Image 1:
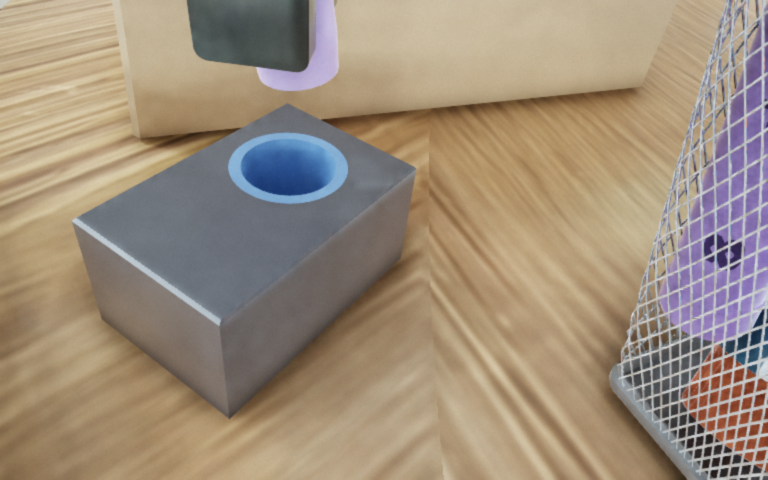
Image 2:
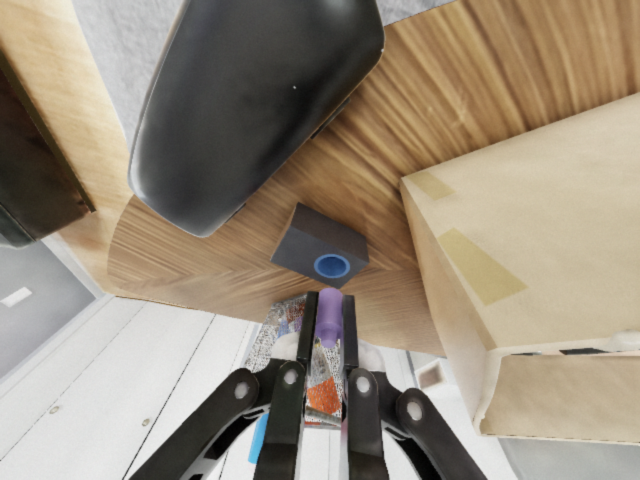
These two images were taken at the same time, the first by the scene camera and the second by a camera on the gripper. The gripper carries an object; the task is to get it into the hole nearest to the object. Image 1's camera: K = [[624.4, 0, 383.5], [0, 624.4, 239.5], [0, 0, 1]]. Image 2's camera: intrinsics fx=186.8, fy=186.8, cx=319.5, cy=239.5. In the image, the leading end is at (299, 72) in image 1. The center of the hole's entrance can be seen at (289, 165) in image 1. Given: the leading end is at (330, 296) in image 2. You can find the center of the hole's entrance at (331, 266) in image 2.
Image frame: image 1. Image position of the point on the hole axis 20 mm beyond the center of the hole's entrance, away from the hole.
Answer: (289, 89)
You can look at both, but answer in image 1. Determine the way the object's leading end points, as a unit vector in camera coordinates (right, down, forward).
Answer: [0.05, 0.74, 0.67]
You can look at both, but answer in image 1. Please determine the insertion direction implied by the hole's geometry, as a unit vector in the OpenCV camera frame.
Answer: [-0.11, 0.73, 0.67]
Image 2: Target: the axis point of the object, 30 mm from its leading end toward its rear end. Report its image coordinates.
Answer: (328, 338)
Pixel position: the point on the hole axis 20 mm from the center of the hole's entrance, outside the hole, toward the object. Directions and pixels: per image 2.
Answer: (330, 288)
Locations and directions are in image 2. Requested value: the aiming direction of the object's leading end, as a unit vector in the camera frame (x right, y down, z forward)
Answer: [0.09, -0.52, 0.85]
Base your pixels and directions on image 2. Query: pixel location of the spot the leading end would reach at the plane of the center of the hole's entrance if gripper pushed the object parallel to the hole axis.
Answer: (331, 268)
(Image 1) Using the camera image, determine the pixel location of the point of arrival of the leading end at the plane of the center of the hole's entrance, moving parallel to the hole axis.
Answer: (297, 166)
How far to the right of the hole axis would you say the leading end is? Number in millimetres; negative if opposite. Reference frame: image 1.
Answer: 2.0
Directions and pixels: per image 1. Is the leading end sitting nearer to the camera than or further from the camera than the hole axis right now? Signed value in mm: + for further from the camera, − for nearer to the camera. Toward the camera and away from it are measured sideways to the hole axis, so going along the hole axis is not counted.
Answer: -0.4
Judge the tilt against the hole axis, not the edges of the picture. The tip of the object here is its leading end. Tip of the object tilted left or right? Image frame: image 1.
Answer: Right
